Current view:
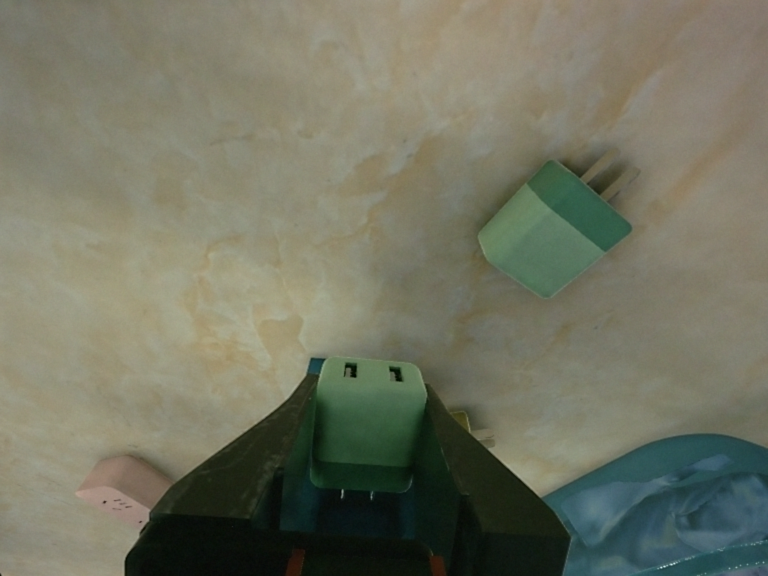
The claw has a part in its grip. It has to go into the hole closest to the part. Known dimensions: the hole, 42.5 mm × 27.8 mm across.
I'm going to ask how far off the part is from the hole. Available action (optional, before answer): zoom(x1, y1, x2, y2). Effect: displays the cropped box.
zoom(150, 286, 440, 576)
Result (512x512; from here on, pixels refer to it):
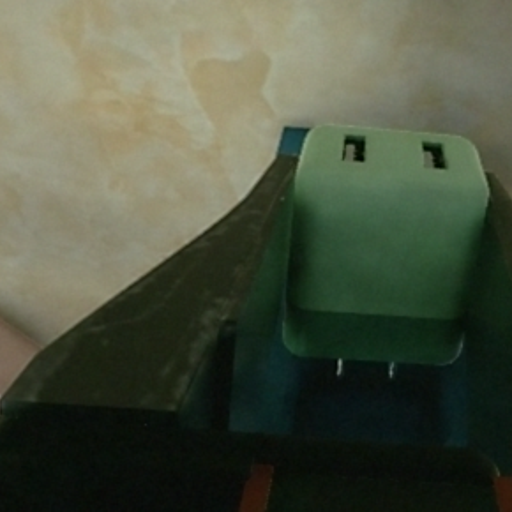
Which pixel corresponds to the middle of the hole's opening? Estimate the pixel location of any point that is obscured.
(371, 380)
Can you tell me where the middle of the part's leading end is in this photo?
(365, 375)
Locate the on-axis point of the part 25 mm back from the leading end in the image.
(376, 290)
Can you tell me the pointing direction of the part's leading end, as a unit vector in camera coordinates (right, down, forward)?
[-0.12, 0.96, 0.24]
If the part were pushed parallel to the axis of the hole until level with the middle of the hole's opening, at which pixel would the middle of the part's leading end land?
(364, 387)
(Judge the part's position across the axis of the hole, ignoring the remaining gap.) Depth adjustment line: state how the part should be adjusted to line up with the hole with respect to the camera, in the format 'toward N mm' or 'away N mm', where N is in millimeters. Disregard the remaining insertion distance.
away 1.8 mm
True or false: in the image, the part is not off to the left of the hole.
False
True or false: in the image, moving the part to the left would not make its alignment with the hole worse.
False
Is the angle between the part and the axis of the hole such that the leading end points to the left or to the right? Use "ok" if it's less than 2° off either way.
ok
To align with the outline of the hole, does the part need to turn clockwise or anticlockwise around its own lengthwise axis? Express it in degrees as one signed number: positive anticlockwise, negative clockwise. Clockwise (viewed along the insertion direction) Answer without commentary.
-2
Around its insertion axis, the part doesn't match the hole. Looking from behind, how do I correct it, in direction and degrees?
Clockwise by 2°
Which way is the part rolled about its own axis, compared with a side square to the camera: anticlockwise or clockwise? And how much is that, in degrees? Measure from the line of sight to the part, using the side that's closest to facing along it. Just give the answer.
Anticlockwise, 5°
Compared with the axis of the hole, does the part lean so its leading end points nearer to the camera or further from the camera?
Nearer
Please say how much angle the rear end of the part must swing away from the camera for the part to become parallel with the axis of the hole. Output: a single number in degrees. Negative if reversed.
-21
